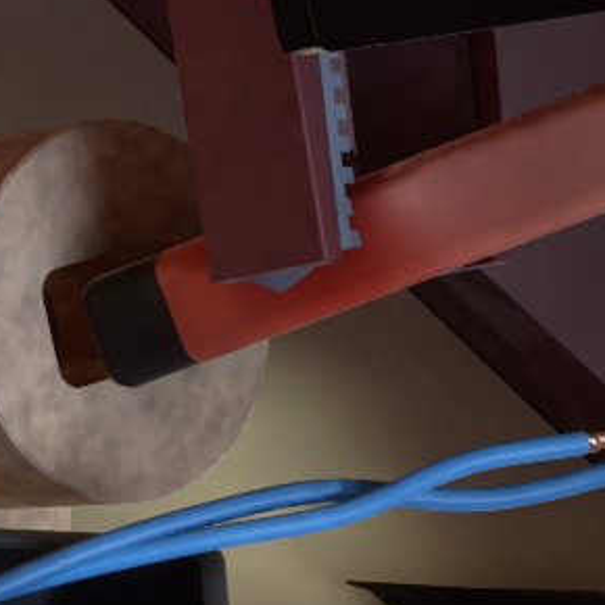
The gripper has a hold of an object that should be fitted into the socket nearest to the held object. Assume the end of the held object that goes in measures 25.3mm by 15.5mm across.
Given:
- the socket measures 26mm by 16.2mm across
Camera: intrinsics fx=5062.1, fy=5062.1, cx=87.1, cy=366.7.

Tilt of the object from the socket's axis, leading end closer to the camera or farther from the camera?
Closer

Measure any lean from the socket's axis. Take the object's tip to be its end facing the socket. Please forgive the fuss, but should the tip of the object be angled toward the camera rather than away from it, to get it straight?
No

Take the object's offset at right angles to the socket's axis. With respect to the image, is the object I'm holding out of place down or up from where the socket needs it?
down

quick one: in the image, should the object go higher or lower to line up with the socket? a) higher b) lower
a

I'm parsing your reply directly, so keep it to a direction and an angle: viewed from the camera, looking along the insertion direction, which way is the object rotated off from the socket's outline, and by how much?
counterclockwise 2°

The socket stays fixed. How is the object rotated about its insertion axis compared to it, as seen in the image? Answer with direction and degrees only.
counterclockwise 2 degrees

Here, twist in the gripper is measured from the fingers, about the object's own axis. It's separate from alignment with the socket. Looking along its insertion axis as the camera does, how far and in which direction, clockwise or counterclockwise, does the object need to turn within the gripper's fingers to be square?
It needs to turn 13° clockwise in the fingers.

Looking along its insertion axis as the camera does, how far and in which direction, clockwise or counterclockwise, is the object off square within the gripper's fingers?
It's 13° counterclockwise off square in the fingers.

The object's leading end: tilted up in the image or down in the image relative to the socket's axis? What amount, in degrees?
12° down

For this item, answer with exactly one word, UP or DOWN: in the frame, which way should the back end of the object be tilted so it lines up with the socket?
DOWN

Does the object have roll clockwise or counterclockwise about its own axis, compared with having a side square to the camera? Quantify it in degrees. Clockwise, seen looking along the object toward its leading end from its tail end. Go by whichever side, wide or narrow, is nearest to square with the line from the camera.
0°
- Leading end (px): (144, 322)
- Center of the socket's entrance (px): (124, 310)
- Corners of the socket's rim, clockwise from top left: (37, 274), (184, 230), (210, 346), (64, 393)
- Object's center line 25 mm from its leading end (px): (281, 268)
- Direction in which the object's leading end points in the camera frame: [-0.71, 0.27, 0.65]
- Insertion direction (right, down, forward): [-0.61, 0.05, 0.79]
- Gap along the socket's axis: 3.6 mm
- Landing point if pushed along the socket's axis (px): (127, 323)
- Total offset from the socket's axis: 1.8 mm
